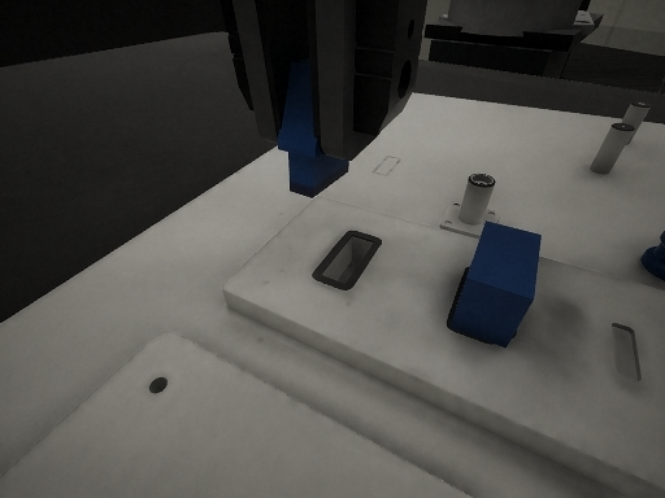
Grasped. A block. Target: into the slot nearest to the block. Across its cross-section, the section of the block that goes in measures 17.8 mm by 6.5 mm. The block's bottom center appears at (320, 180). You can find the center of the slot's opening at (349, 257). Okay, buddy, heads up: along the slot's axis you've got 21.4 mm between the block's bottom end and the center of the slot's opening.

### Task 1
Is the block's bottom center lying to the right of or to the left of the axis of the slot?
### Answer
Left
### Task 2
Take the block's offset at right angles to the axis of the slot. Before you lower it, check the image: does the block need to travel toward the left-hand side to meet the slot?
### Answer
No
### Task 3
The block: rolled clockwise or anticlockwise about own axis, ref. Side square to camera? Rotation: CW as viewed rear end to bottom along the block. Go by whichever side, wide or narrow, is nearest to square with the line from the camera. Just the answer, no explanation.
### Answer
Clockwise
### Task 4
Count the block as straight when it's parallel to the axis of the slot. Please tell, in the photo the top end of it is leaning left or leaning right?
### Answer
right
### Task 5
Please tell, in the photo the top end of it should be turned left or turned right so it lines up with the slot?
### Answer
left
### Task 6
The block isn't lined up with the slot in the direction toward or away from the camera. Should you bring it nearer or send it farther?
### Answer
Nearer
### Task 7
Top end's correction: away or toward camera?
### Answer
toward
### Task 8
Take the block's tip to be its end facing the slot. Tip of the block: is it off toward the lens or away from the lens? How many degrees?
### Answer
Toward the lens, 4°
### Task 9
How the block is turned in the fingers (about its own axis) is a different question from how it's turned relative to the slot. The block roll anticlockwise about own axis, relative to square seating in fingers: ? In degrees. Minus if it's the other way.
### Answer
0
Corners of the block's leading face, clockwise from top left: (289, 191), (327, 166), (348, 171), (312, 198)
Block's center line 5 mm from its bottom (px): (321, 161)
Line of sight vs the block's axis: 65°
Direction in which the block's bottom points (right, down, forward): [-0.04, 0.80, 0.60]
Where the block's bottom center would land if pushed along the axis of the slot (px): (324, 246)
